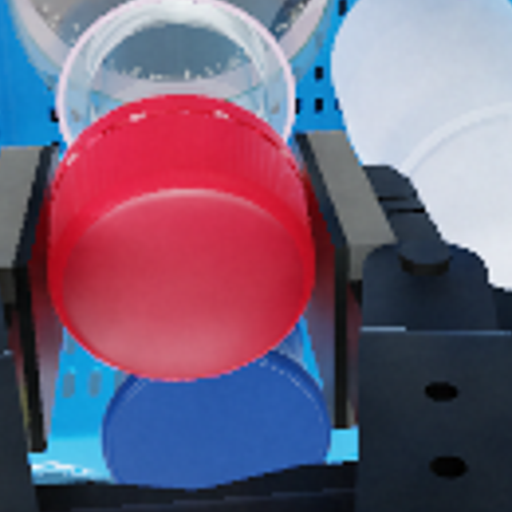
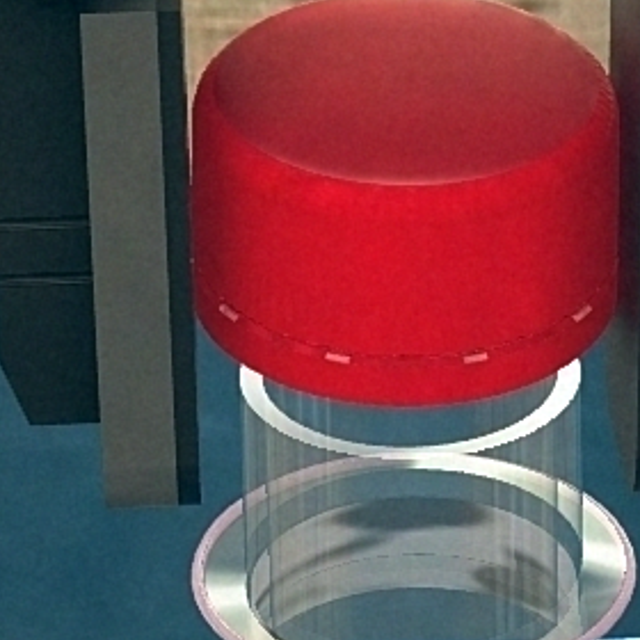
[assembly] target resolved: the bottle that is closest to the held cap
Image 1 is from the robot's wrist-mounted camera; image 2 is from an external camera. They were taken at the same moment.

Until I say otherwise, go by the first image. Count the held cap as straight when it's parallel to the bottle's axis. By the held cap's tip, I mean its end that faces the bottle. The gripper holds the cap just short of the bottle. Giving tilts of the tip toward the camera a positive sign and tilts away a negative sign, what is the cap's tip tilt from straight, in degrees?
+5°

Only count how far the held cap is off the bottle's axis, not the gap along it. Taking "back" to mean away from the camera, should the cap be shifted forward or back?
forward

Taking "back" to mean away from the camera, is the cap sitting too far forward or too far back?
too far back

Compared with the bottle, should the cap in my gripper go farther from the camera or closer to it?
It should go closer to the camera.
